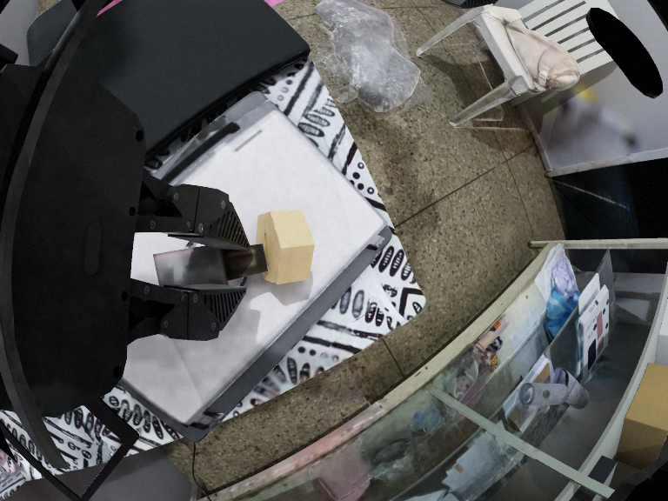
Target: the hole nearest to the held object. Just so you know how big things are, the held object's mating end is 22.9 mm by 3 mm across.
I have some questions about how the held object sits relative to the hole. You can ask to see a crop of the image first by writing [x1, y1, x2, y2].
[150, 180, 300, 330]
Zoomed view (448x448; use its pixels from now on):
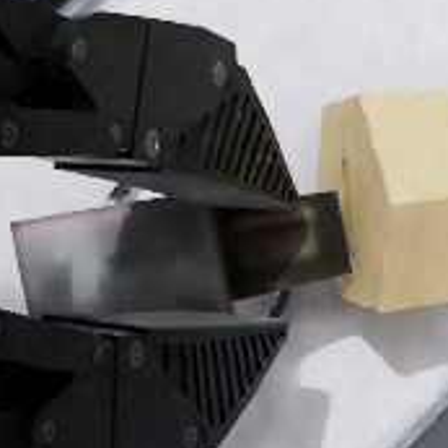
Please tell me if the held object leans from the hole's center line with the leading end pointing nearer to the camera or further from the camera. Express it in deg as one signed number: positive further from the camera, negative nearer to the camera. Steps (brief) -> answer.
If it were straight, the held object would be seen about 72° from end-on
It's seen about 65° from end-on
Its rear end leans 72 - 65 = 7° nearer to the camera, so its leading end points further from the camera
So: +7
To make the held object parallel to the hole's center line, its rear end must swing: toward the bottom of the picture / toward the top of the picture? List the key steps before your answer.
Leading end at [344, 231]
50 mm back along its center line: [165, 266]
If it were straight, that would be at [159, 254]
The difference has a component of 12.3 px toward the bottom of the picture
At about 4.09 px/mm, that's 12.3 / 4.09 = 3.0 mm
Its rear end leans asin(3.0 / 50) = 3° that way, so its leading end points toward the top of the picture
So: Up
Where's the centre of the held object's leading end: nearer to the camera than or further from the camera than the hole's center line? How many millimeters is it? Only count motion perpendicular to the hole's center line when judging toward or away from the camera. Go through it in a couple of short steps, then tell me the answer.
Leading end at [344, 231], hole at [348, 203]
Gap along the axis ≈ 1.4 mm
Pushed straight in, it lands at [349, 230]
Its miss has a component of 1.9 px further from the camera
Scale that way ≈ 1.17 px/mm
Offset = 1.9 / 1.17 = 1.6 mm
So: 1.6 mm further
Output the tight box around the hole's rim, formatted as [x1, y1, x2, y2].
[341, 158, 354, 247]
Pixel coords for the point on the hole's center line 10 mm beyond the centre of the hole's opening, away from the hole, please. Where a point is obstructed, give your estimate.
[312, 207]
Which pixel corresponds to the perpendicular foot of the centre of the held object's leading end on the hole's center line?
[343, 203]
